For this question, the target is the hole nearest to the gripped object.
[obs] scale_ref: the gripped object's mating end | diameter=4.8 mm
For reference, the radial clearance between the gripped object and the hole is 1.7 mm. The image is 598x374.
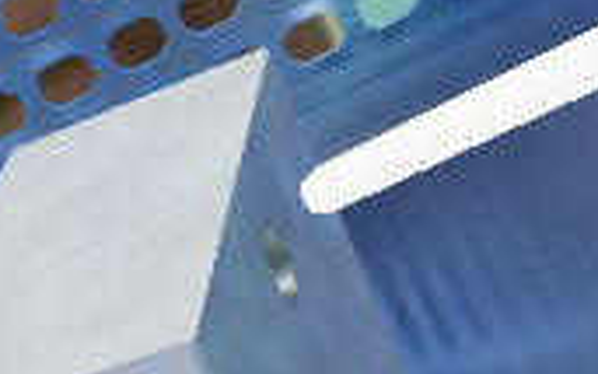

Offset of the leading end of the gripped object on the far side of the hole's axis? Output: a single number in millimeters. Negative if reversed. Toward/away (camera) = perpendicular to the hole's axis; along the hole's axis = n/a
-0.2
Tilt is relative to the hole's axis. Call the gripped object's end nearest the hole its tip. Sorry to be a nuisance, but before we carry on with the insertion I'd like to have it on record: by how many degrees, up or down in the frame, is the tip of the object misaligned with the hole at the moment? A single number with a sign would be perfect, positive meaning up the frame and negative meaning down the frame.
-6°
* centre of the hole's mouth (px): (280, 265)
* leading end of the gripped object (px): (308, 198)
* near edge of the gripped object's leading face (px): (302, 199)
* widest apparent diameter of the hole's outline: 79 px
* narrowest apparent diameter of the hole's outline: 19 px
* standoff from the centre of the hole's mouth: 5.1 mm
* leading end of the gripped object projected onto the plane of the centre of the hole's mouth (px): (262, 214)
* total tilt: 6°
